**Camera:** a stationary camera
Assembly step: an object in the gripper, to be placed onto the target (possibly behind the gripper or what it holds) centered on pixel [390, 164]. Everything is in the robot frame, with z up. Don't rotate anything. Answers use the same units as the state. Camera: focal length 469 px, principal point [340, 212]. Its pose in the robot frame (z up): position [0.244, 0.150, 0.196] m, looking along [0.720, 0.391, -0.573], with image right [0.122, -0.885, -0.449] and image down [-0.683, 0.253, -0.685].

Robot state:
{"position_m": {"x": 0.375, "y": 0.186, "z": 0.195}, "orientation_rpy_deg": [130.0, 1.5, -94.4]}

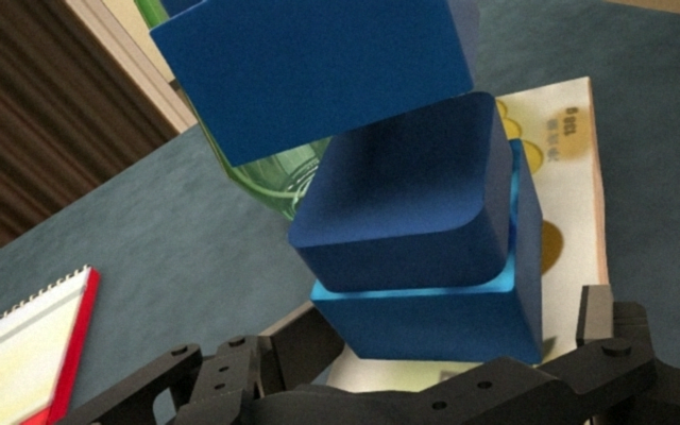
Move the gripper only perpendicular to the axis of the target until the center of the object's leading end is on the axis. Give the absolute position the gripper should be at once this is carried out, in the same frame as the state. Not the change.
{"x": 0.366, "y": 0.187, "z": 0.195}
